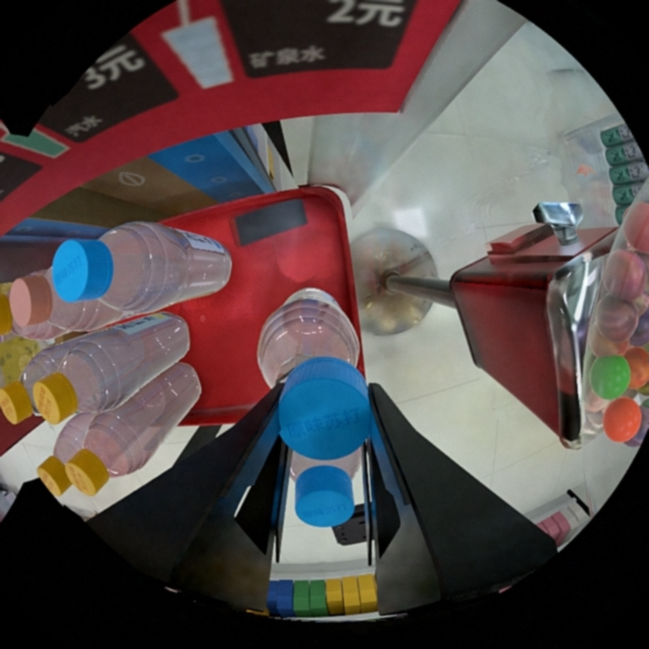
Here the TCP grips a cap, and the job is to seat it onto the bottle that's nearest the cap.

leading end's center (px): (325, 397)
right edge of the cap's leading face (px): (368, 397)
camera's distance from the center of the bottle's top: 11.4 cm
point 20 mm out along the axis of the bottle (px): (302, 421)
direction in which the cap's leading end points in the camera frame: [0.03, -0.18, 0.98]
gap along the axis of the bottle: 8.3 mm
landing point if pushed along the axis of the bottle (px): (324, 388)

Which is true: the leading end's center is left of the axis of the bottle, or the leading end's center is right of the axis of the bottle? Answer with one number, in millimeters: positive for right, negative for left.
+8.0

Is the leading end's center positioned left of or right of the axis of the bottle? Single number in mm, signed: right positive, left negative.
+8.0

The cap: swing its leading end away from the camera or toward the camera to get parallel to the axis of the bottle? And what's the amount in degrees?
toward, 1°

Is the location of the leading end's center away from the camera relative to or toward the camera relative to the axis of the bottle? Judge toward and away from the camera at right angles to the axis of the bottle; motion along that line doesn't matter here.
toward

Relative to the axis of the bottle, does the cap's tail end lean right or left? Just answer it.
left
